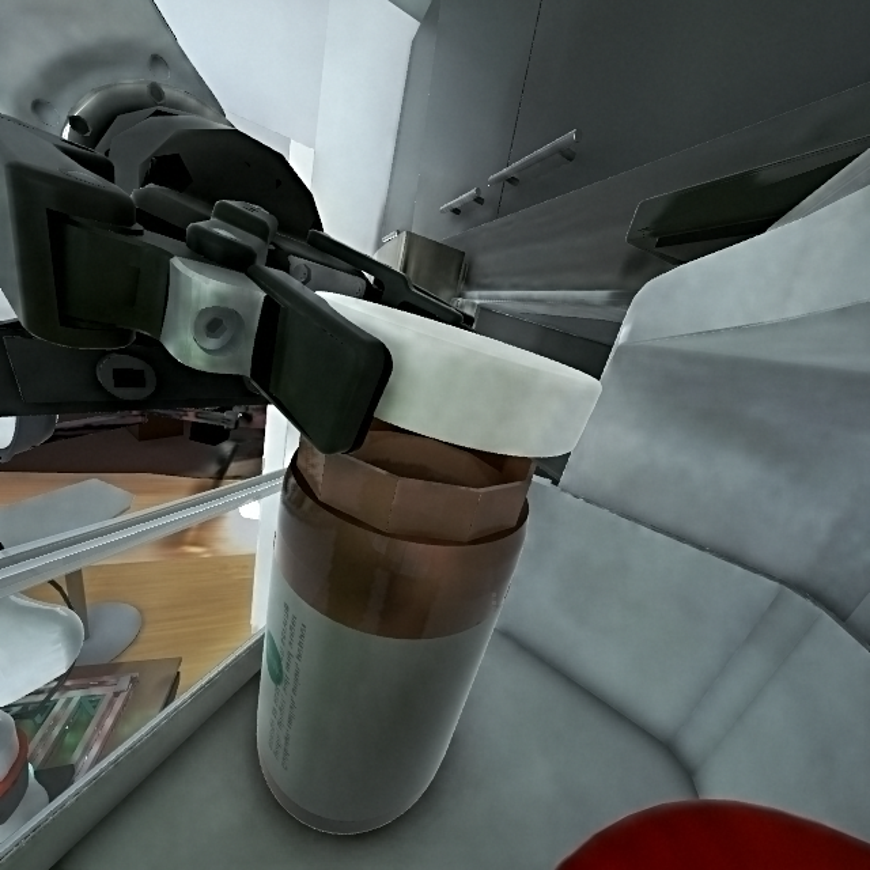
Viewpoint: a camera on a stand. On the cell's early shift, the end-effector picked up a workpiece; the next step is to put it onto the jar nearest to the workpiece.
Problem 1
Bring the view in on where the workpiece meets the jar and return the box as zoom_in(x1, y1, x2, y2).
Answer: zoom_in(220, 180, 630, 590)
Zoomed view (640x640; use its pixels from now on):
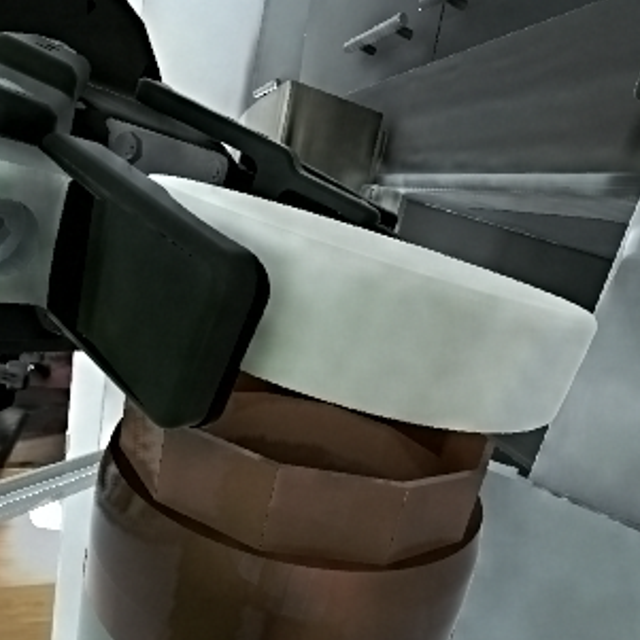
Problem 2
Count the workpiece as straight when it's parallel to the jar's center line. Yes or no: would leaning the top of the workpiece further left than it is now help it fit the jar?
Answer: yes
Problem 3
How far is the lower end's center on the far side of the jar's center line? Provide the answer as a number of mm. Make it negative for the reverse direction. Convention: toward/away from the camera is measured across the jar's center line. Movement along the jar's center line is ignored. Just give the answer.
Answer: -1.5
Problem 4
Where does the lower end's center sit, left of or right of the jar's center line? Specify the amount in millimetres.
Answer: right, 2.1 mm
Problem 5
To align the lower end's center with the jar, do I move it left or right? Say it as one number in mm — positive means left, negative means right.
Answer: 2.1
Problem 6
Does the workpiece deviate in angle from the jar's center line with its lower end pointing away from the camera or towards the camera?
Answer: away
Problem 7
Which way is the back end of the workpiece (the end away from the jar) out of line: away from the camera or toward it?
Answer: Toward it
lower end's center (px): (347, 330)
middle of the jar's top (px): (319, 393)
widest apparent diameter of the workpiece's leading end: 452 px
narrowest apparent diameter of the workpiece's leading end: 109 px
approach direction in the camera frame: [-0.23, 0.92, 0.31]
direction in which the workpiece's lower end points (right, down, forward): [-0.29, 0.89, 0.35]
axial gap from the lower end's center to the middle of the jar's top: 13.2 mm
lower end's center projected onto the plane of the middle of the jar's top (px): (330, 398)
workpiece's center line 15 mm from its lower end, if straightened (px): (368, 244)
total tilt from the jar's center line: 4°
